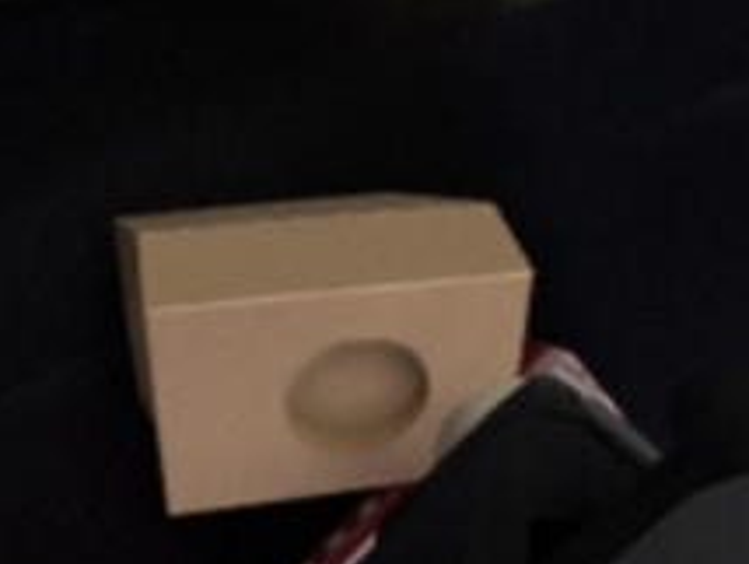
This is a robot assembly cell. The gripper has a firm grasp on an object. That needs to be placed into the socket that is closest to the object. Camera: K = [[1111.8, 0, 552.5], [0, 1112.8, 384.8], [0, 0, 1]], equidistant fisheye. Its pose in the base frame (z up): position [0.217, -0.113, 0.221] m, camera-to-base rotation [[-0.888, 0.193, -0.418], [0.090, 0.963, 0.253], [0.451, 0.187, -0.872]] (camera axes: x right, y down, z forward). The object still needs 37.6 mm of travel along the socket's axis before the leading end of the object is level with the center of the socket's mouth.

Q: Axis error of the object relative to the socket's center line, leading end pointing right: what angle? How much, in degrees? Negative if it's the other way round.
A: +7
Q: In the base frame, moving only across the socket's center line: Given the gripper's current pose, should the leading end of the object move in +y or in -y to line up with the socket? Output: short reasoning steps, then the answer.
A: Move right ≈ -21.9 mm, along [-0.94, -0.25, 0.25]
Move away from the camera ≈ 12.5 mm, along [-0.33, 0.85, -0.41]
y: -21.9 × -0.25 + 12.5 × 0.85 = 16.1 mm
=> +y
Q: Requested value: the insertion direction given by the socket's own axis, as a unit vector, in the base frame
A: [-0.11, -0.46, -0.88]
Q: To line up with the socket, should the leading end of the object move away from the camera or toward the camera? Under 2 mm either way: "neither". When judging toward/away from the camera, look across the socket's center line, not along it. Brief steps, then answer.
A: Leading end at (517, 447), socket at (357, 398)
Gap along the axis ≈ 37.6 mm
Pushed straight in, it lands at (450, 305)
Its miss has a component of 52.4 px toward the camera
Scale that way ≈ 4.18 px/mm
Offset = 52.4 / 4.18 = 12.5 mm
=> Away
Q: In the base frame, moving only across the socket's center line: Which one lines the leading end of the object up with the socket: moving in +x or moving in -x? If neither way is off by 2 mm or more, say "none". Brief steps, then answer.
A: Move right ≈ -21.9 mm, along [-0.94, -0.25, 0.25]
Move away from the camera ≈ 12.5 mm, along [-0.33, 0.85, -0.41]
x: -21.9 × -0.94 + 12.5 × -0.33 = 16.5 mm
=> +x
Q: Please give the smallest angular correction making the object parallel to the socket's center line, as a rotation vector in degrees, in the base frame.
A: [-6, -9, 5]
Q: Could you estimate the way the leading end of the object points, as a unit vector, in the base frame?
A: [-0.28, -0.35, -0.89]
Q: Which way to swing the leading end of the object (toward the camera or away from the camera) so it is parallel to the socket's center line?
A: Toward
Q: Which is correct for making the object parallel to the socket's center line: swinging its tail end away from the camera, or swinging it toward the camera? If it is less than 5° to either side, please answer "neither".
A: Away
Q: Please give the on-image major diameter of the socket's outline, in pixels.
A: 150 px
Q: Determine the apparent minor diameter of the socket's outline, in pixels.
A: 111 px
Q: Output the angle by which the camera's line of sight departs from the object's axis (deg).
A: 38°
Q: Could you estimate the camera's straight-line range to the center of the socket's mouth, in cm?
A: 20.6 cm
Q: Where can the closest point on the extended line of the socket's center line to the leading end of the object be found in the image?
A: (408, 548)
